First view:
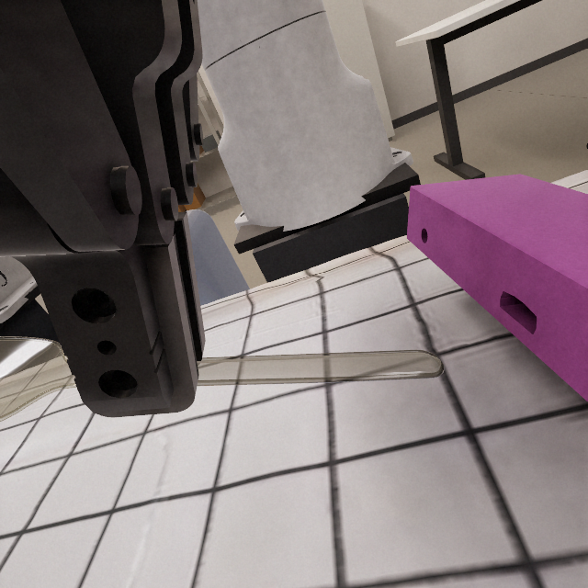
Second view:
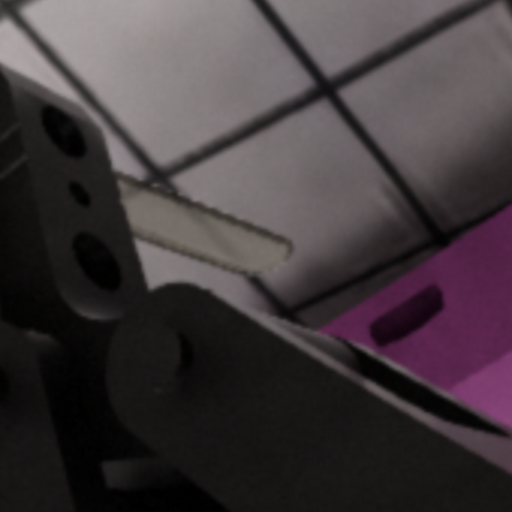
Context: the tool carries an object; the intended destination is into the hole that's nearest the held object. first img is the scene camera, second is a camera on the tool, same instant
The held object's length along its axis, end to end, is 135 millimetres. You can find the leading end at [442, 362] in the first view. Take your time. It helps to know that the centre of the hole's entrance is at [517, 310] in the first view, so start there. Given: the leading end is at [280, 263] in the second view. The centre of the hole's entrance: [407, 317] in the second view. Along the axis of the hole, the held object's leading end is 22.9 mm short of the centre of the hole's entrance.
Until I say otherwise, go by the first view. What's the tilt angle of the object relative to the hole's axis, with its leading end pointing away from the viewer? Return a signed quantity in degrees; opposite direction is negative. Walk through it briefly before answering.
If it were straight, the object would be seen about 67° from end-on
It's seen about 63° from end-on
Its tail end leans 67 - 63 = 4° toward the viewer, so its leading end points away from the viewer
Answer: 4
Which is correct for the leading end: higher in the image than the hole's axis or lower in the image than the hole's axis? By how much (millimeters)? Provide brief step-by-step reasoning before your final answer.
Leading end at [442, 362], hole at [517, 310]
Gap along the axis ≈ 22.9 mm
Pushed straight in, it lands at [528, 349]
Its miss has a component of 40.9 px toward the bottom of the picture
Scale that way ≈ 3.95 px/mm
Offset = 40.9 / 3.95 = 10.4 mm
Answer: lower, 10.4 mm
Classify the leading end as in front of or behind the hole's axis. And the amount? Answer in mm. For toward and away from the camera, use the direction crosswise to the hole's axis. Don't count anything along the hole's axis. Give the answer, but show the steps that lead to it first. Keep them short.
The first view: leading end at [442, 362], hole at [517, 310]
The second view: leading end at [280, 263], hole at [407, 317]
Let g be the gap along the axis, d the offset away from the first view's camera, and s the offset downward in the first view
s ≈ 10.4 mm
In the first view it looks 18.4 mm out along the axis: 0.83 g + 0.56 d - 0.03 s = 18.4
In the second view it looks 0.9 mm across the axis (down is positive): -1.0 d + 0.03 s = 0.9
Solving: g = 22.9 mm, d = -0.6 mm
Answer: in front, 0.6 mm
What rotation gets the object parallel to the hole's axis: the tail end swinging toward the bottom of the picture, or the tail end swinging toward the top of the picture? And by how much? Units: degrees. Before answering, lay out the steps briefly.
Leading end at [442, 362]
50 mm back along its center line: [241, 372]
If it were straight, that would be at [243, 389]
The difference has a component of 18.4 px toward the top of the picture
At about 4.27 px/mm, that's 18.4 / 4.27 = 4.3 mm
Its tail end leans asin(4.3 / 50) = 5° that way, so its leading end points toward the bottom of the picture
Answer: down, 5°
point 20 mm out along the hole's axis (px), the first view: [443, 320]
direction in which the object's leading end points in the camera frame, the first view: [0.99, -0.03, 0.11]
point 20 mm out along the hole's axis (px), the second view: [339, 285]
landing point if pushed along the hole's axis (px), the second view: [360, 301]
